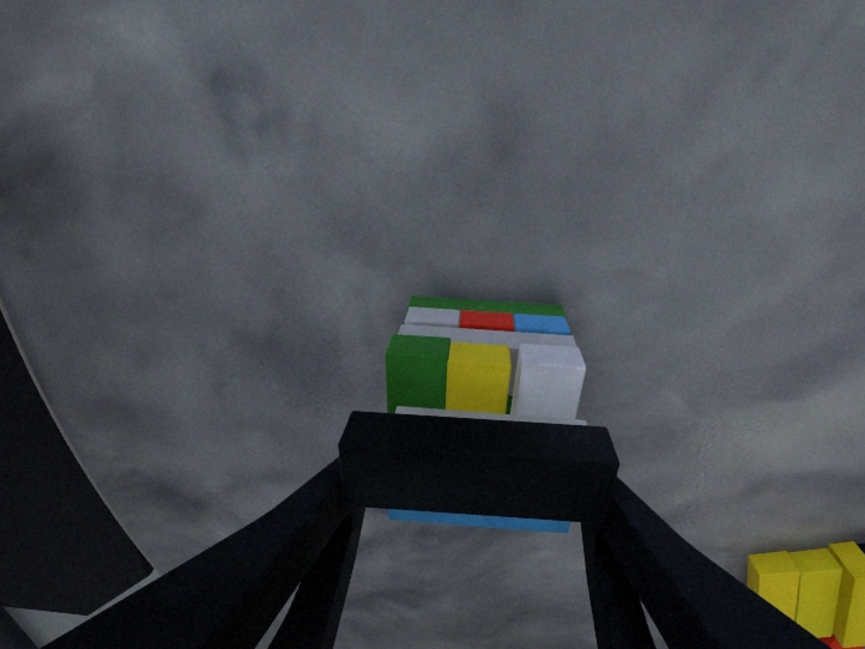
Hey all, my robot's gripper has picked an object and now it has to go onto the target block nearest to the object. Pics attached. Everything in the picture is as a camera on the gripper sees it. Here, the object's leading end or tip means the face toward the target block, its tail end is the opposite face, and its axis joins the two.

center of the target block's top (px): (477, 387)
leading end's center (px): (476, 448)
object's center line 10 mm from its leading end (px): (475, 485)
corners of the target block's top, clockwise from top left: (446, 359), (513, 364), (506, 414), (444, 410)
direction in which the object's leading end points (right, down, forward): [0.05, -0.46, 0.89]
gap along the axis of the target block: 25 mm
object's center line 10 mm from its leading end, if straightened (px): (475, 485)
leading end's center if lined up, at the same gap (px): (476, 458)
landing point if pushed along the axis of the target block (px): (477, 378)

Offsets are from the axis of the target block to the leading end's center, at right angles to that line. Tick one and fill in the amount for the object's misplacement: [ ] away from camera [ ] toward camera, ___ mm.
Toward camera, 3 mm

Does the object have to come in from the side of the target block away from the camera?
No

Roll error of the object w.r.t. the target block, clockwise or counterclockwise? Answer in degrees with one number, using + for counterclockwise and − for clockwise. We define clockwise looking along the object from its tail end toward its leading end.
1
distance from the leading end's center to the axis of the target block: 3 mm
